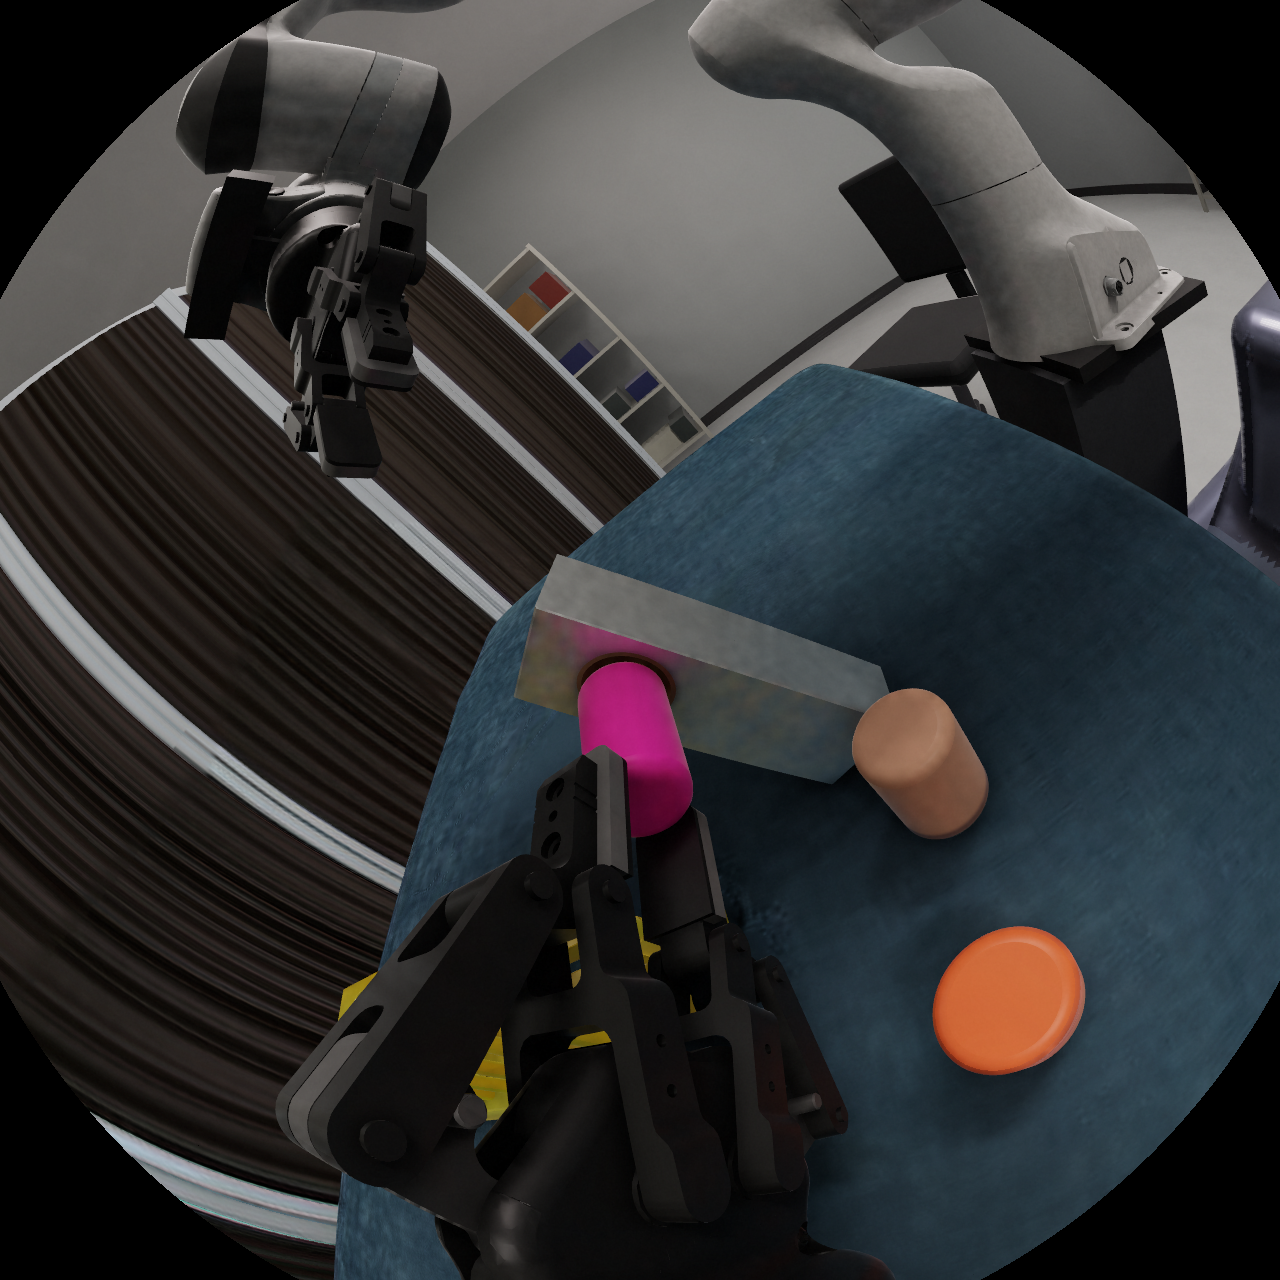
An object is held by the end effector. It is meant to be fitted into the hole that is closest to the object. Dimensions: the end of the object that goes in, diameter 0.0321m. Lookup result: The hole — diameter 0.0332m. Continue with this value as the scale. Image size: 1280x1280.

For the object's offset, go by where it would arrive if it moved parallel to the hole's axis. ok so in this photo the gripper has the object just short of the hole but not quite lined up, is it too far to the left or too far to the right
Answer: too far to the left
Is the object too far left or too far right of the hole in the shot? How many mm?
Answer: Left, 0.6 mm
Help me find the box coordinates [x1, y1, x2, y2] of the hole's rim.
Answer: [581, 656, 671, 717]
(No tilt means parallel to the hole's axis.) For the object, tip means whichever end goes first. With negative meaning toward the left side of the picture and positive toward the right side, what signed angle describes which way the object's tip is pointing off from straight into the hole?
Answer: -13°
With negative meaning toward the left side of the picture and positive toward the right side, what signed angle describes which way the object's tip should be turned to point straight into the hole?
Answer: +13°
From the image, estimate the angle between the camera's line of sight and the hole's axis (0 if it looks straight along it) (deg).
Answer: 47°
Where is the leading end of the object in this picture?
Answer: (622, 700)
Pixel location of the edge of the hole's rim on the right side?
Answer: (670, 695)
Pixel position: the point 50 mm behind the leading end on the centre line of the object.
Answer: (647, 795)
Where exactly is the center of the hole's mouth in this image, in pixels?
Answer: (625, 688)
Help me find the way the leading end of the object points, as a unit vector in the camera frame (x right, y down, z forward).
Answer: [-0.17, -0.42, 0.89]
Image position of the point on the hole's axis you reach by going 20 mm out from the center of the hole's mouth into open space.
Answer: (619, 731)
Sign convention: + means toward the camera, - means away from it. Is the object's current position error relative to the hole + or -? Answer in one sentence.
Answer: The error is +.
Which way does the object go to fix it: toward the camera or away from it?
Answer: Away from the camera, 1.6 mm.
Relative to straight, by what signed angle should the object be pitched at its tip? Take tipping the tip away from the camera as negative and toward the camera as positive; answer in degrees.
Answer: +18°
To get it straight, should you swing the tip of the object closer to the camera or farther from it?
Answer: closer
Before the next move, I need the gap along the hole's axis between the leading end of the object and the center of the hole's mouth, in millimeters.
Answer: 7.6 mm
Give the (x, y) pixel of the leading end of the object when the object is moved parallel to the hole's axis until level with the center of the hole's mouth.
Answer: (624, 685)
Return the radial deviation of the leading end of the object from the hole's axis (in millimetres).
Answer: 1.7 mm
